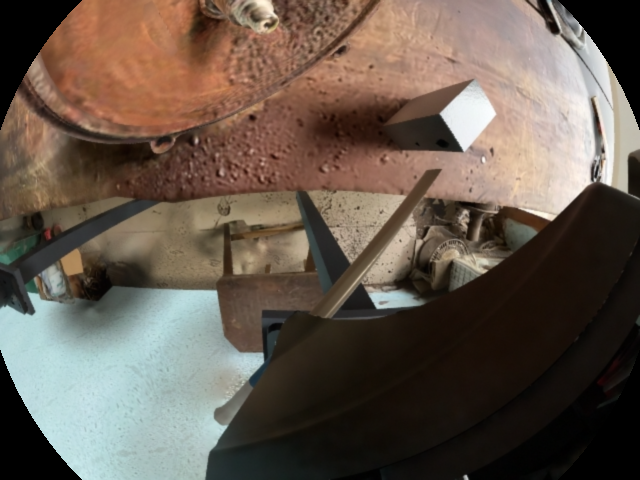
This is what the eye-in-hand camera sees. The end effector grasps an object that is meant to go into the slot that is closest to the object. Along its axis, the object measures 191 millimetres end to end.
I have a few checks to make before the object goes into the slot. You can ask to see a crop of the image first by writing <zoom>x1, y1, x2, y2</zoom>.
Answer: <zoom>350, 120, 470, 240</zoom>
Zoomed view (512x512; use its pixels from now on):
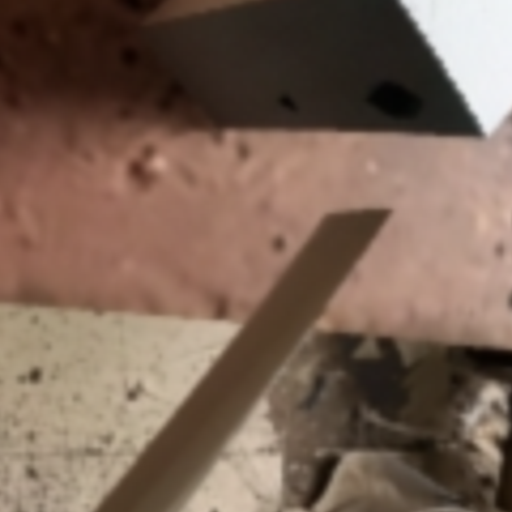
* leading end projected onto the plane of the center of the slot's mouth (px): (438, 124)
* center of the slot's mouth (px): (393, 100)
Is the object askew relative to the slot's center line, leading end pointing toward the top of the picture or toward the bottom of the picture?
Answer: up
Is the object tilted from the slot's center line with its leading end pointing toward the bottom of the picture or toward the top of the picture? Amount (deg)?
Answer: 6° up
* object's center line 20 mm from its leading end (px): (281, 321)
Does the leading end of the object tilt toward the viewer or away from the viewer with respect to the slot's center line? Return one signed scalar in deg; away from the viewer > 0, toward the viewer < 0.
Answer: 11
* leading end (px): (358, 211)
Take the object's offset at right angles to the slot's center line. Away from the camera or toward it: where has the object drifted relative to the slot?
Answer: Toward it
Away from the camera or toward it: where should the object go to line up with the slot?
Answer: Away from it
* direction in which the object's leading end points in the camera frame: [0.64, -0.77, 0.06]
